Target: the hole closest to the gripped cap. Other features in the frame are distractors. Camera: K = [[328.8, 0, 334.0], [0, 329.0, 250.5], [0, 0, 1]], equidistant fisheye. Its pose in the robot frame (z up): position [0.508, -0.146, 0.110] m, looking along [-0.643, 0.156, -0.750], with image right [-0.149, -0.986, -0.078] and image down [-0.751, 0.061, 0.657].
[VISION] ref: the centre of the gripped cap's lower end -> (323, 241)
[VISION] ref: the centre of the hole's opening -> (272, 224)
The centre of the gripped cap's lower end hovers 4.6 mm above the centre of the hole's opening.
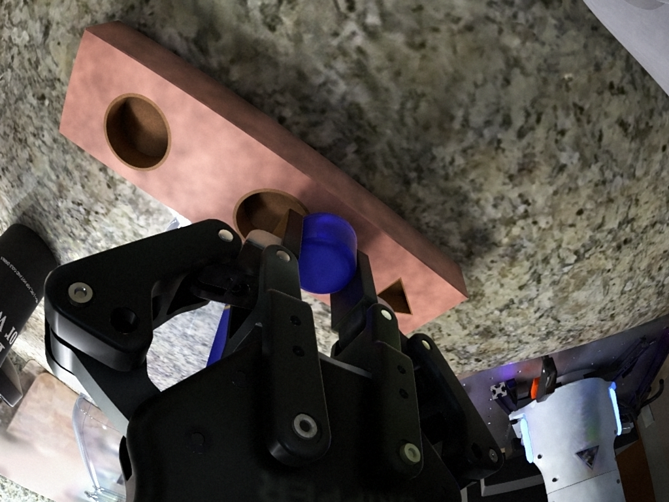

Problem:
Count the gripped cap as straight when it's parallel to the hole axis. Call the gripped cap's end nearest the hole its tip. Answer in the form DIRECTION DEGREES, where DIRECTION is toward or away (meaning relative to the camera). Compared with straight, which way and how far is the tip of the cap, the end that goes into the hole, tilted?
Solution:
away 8
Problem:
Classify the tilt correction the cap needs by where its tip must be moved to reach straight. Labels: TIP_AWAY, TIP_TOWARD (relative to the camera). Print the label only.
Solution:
TIP_TOWARD
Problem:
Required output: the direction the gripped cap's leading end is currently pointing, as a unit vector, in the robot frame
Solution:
[-0.12, 0.05, -0.99]
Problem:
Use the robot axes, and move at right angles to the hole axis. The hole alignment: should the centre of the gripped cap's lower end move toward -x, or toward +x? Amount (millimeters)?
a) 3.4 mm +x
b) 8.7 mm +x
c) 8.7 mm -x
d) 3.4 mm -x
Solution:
b
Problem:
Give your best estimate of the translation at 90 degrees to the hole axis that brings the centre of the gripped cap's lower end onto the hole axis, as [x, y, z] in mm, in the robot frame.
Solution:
[8.7, 23.6, 0.0]
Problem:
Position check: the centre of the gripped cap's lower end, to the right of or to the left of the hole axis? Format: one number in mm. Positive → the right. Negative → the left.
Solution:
+25.1
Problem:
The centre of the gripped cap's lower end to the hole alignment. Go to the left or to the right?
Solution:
left
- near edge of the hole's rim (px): (278, 193)
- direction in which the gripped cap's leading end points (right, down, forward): [0.05, -0.56, 0.83]
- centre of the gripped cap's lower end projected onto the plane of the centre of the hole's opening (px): (324, 235)
